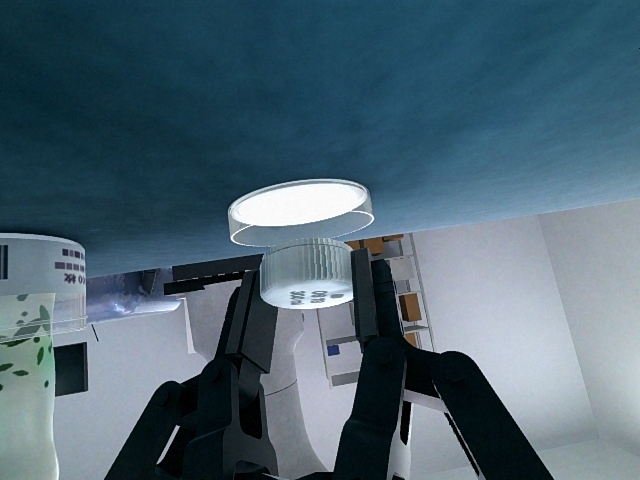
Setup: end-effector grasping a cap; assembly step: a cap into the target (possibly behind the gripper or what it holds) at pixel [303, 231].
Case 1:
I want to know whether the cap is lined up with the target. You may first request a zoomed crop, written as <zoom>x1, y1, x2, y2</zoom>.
<zoom>210, 120, 470, 380</zoom>
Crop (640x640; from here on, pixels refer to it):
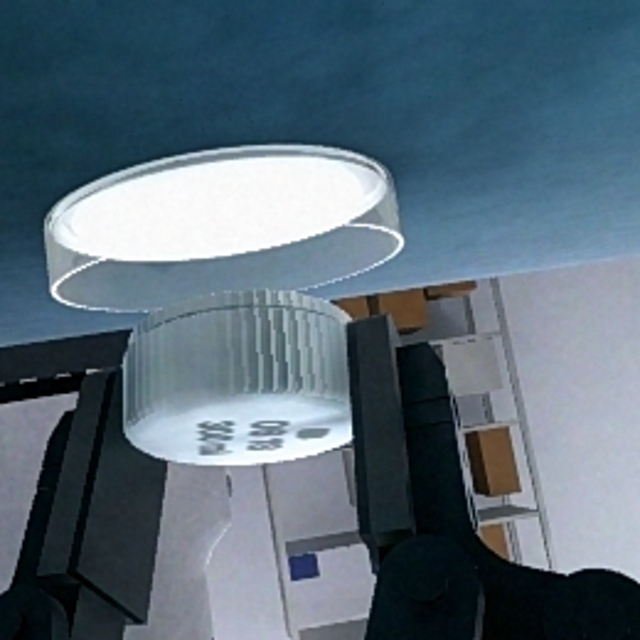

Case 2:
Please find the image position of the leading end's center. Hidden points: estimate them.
(243, 339)

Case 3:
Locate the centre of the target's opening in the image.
(230, 274)

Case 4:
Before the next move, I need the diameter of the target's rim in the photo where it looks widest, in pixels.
341 px

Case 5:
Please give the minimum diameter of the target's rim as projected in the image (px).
71 px

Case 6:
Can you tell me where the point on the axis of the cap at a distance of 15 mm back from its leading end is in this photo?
(248, 422)

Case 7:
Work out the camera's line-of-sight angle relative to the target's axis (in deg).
78 degrees

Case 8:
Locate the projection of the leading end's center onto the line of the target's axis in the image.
(240, 337)

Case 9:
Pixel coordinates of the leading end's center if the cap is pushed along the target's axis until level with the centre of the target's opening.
(234, 277)

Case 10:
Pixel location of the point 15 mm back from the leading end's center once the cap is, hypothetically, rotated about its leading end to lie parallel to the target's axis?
(256, 425)

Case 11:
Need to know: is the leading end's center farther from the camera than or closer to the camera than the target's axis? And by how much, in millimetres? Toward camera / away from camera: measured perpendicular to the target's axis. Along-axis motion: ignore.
Farther, 3.4 mm

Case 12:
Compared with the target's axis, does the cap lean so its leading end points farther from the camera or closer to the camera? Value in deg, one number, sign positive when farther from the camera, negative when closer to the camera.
16

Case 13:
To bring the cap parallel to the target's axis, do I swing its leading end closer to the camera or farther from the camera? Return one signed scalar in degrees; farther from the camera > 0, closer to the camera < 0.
-16

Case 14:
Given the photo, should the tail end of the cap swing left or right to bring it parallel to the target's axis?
Right
